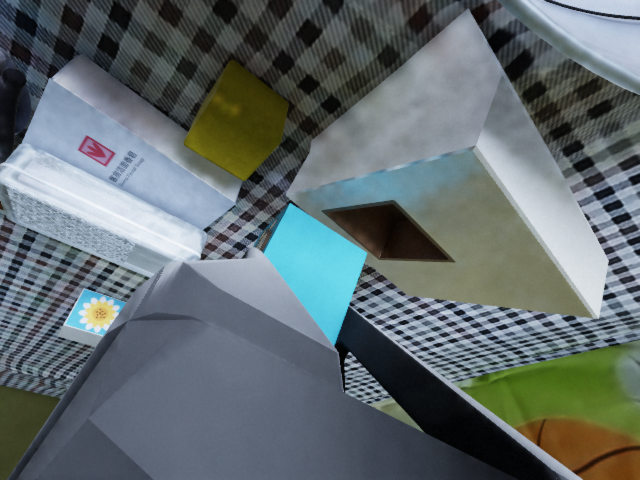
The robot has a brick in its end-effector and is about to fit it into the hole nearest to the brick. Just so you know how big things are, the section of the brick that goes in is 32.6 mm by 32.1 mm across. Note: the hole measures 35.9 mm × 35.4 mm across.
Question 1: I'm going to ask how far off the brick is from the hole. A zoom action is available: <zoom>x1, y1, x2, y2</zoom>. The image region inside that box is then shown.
<zoom>150, 20, 540, 410</zoom>
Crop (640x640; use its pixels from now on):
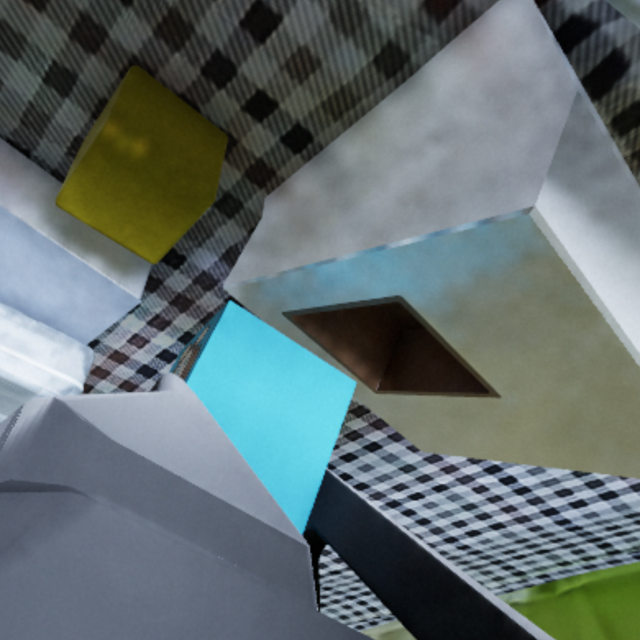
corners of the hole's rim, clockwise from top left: [289, 316], [398, 300], [491, 393], [377, 391]
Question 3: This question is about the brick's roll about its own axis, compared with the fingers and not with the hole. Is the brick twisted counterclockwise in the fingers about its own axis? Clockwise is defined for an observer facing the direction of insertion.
yes
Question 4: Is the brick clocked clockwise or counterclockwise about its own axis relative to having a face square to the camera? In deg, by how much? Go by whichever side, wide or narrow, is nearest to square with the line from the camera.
clockwise, 14°
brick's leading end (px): [262, 364]
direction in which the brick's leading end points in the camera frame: [0.37, -0.80, 0.48]
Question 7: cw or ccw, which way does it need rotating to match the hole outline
cw
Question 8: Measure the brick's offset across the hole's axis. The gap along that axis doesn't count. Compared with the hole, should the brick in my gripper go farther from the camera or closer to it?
It should go farther from the camera.
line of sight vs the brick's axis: 62°
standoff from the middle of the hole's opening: 16.7 mm
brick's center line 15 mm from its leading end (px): [236, 421]
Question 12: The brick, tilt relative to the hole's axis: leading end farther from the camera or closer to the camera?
farther
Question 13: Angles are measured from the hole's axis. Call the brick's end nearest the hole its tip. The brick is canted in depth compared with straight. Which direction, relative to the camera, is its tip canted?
Away from the camera
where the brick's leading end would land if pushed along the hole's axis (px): [293, 305]
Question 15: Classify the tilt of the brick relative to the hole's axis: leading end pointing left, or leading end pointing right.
left
